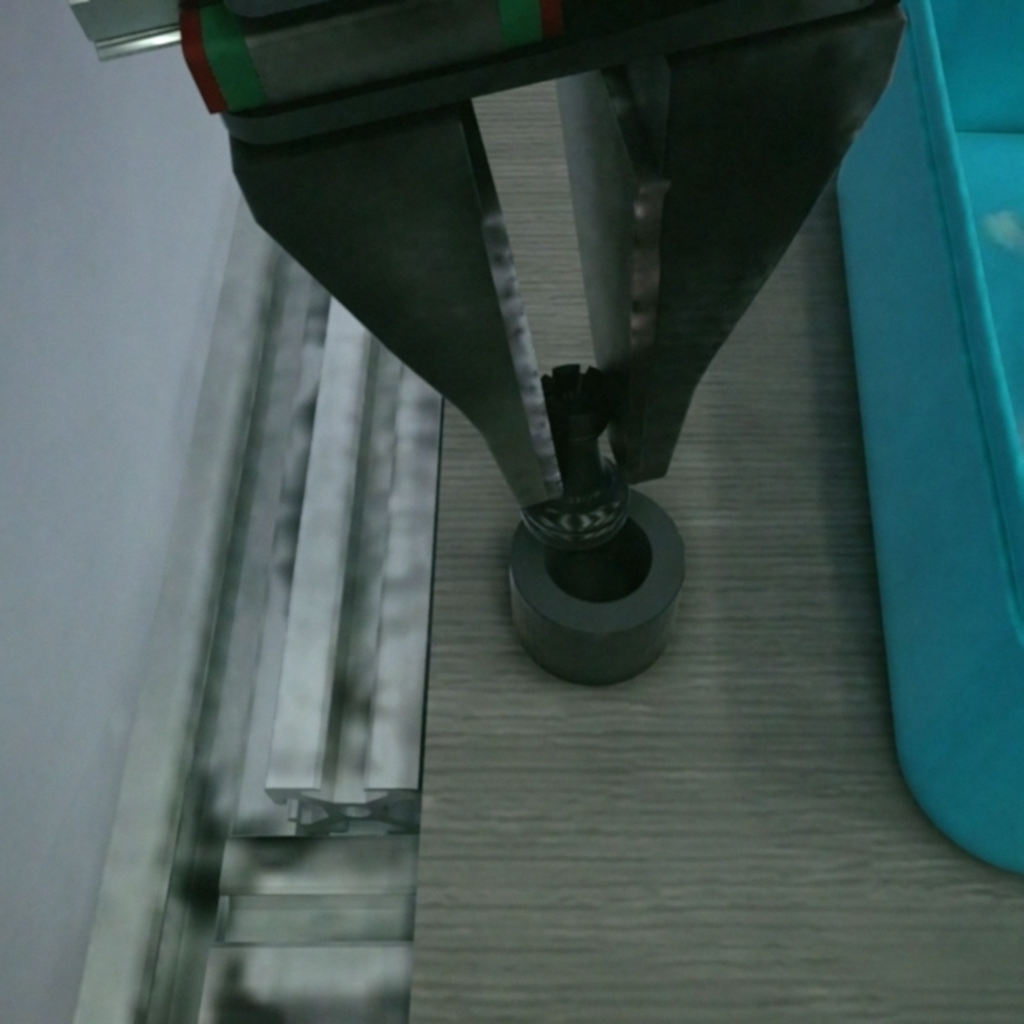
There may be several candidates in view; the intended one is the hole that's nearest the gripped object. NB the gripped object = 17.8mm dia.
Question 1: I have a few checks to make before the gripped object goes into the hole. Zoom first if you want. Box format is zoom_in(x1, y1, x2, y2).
zoom_in(360, 340, 730, 710)
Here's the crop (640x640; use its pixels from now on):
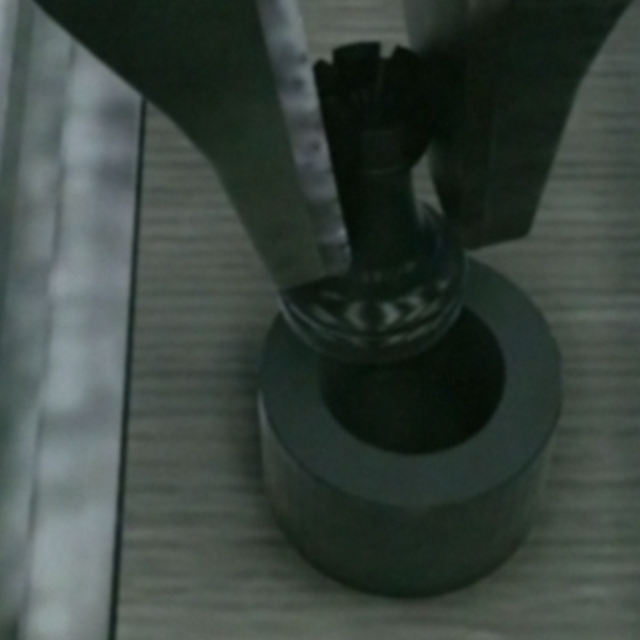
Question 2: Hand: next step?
Swing the gripped object's upper end 8° nearer to the camera, pivoting on its bottom. Move the gripped object 4.4 mm to the right and 1.5 mm further from the camera. Then slide it straight in.
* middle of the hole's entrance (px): [411, 370]
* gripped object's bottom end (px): [370, 294]
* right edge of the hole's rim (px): [506, 376]
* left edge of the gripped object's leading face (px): [278, 290]
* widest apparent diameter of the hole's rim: 189 px
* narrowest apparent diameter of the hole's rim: 162 px
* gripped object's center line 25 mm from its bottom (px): [371, 103]
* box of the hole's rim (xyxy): [317, 290, 505, 454]
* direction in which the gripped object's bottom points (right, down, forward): [0.04, 0.64, 0.76]
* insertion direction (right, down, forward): [0.03, 0.53, 0.85]
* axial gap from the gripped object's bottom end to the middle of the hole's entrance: 16.6 mm
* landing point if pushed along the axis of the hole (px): [367, 380]
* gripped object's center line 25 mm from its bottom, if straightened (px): [376, 135]
